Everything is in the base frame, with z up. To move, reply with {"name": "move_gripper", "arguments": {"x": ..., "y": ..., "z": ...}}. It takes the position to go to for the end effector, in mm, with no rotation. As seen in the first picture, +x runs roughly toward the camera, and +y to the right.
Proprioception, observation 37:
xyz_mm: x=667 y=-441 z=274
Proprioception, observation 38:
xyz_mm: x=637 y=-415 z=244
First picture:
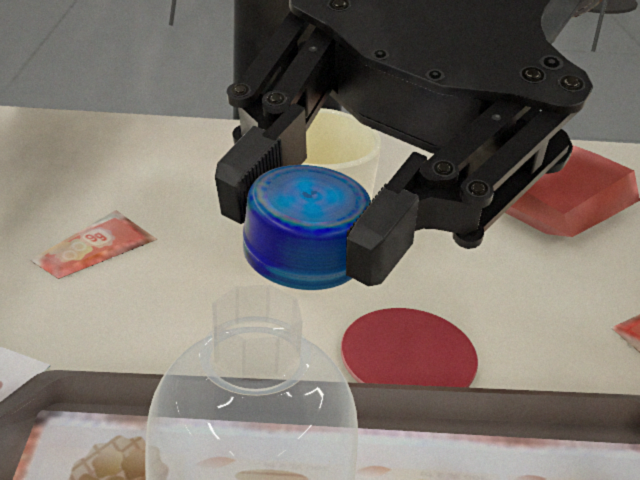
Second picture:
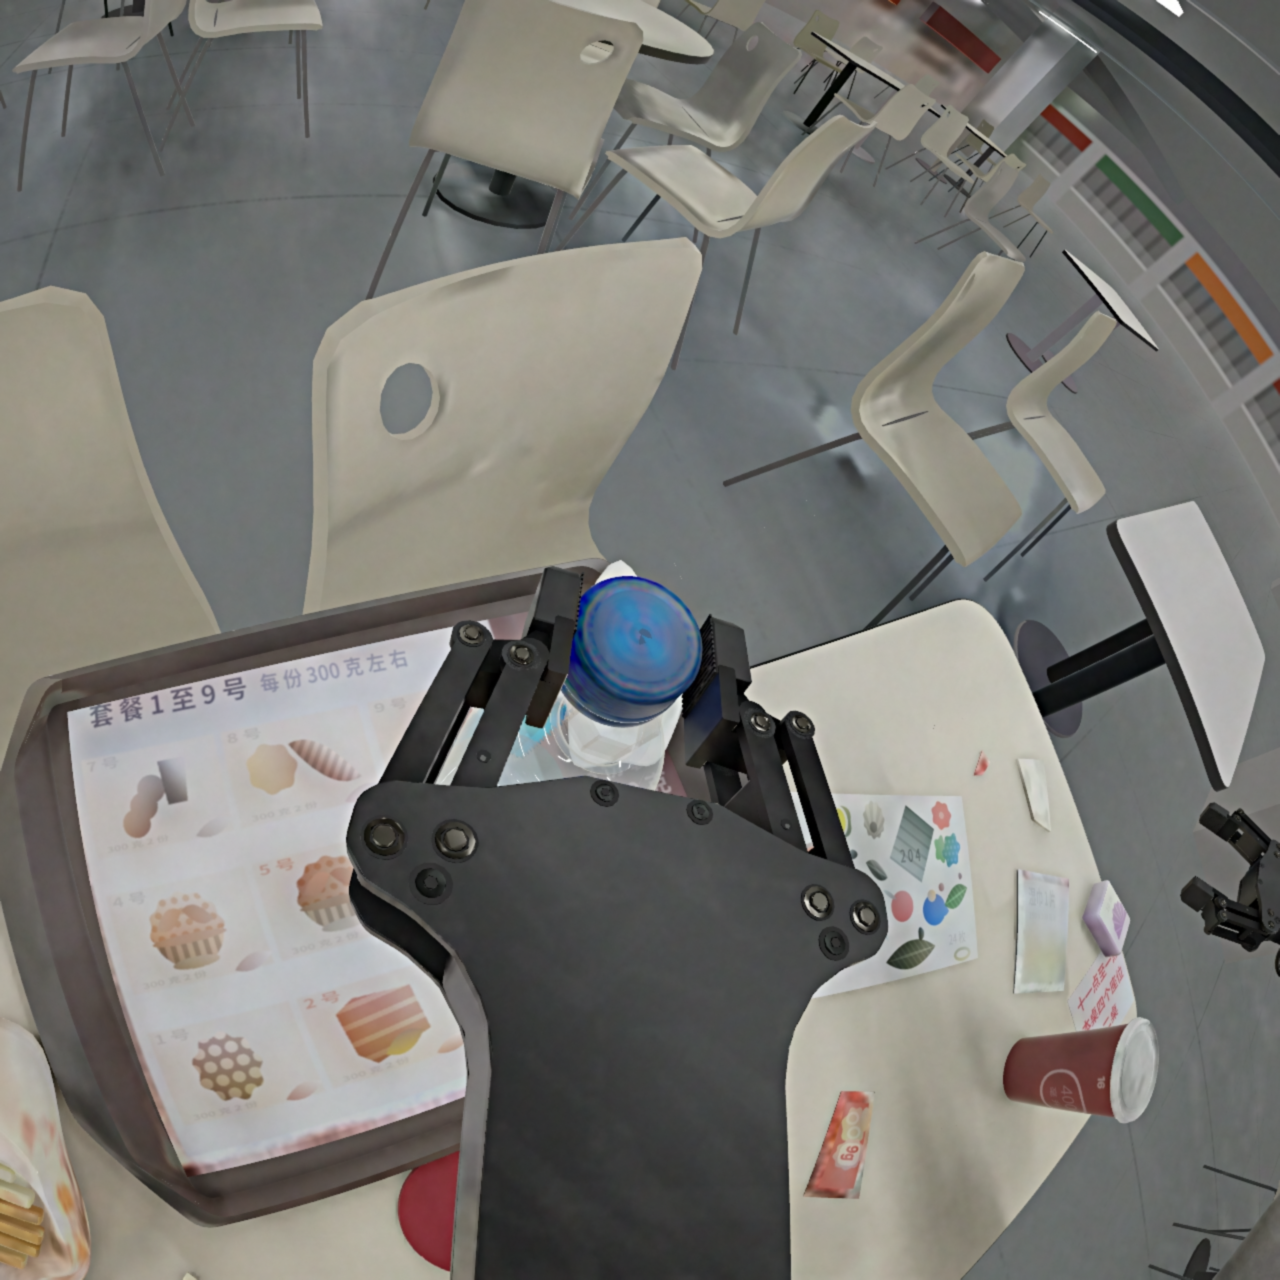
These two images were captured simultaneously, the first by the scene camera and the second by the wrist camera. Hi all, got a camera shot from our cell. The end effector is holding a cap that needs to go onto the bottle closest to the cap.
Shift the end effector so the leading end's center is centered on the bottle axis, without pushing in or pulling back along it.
{"name": "move_gripper", "arguments": {"x": 631, "y": -426, "z": 244}}
